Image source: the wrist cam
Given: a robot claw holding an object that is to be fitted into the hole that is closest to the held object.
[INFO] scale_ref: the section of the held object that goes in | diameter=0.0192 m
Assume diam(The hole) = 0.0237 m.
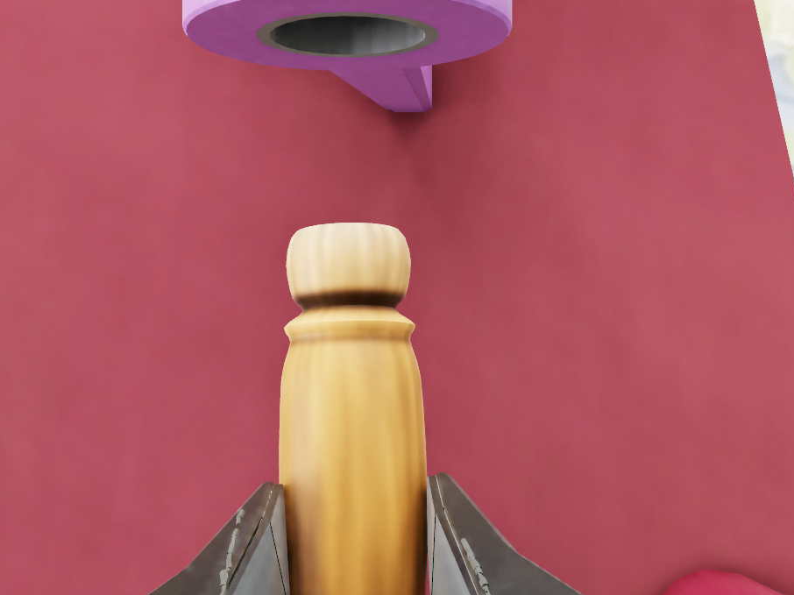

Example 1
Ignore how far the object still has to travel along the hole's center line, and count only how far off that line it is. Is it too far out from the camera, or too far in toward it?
Too far in toward the camera, 6.2 mm.
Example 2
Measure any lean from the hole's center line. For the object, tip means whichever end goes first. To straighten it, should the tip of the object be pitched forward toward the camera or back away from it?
The tip should be pitched forward toward the camera.
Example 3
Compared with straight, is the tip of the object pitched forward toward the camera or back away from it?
The tip is pitched back away from the camera.
